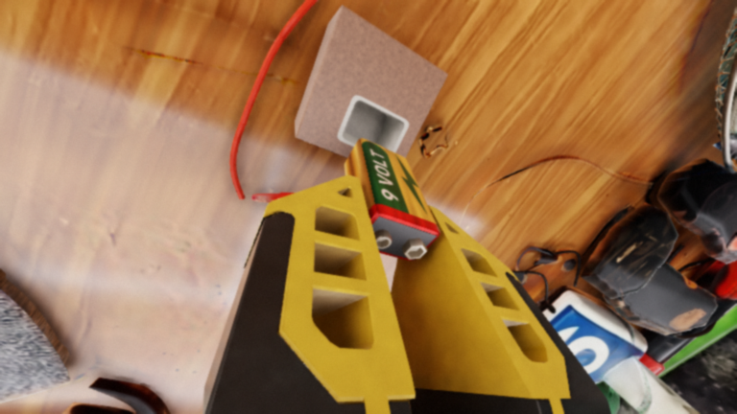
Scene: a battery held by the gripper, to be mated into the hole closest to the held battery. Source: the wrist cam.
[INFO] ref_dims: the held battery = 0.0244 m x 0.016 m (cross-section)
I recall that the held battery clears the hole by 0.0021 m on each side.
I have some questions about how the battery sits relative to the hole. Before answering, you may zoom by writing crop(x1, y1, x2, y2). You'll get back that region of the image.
crop(260, 60, 470, 270)
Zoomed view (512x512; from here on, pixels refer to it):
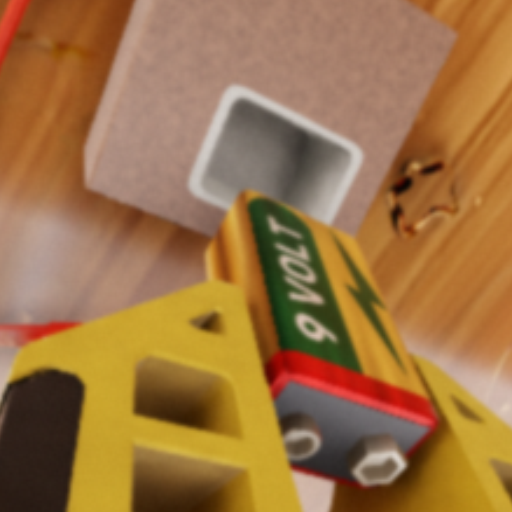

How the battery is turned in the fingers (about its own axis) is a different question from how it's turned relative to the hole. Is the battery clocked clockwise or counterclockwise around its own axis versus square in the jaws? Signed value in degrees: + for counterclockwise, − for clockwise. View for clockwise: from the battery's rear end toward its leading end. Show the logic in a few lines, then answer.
Across its leading end, its midline runs from (220, 222) to (336, 273)
Square in the fingers, that would run from (219, 224) to (337, 271)
So it's rolled about 2° clockwise
=> -2

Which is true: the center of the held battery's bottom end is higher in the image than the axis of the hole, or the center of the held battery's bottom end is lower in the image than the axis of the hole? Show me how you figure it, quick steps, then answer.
Leading end at (281, 248), hole at (277, 170)
Gap along the axis ≈ 24.4 mm
Pushed straight in, it lands at (249, 214)
Its miss has a component of 41.9 px down in the image
Scale that way ≈ 4.79 px/mm
Offset = 41.9 / 4.79 = 8.7 mm
=> Lower

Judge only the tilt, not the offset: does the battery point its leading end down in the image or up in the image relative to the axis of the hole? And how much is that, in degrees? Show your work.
Leading end at (281, 248)
30 mm back along its center line: (312, 358)
If it were straight, that would be at (341, 314)
The difference has a component of 44.5 px down in the image
At about 6.4 px/mm, that's 44.5 / 6.4 = 7.0 mm
Its rear end leans asin(7.0 / 30) = 13° that way, so its leading end points up in the image
=> 13 degrees up

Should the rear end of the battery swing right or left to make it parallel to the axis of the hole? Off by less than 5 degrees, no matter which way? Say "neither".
Right

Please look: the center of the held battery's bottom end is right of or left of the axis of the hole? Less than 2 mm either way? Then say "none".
Left
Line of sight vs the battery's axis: 33 degrees
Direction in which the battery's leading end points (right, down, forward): [-0.13, -0.65, 0.75]
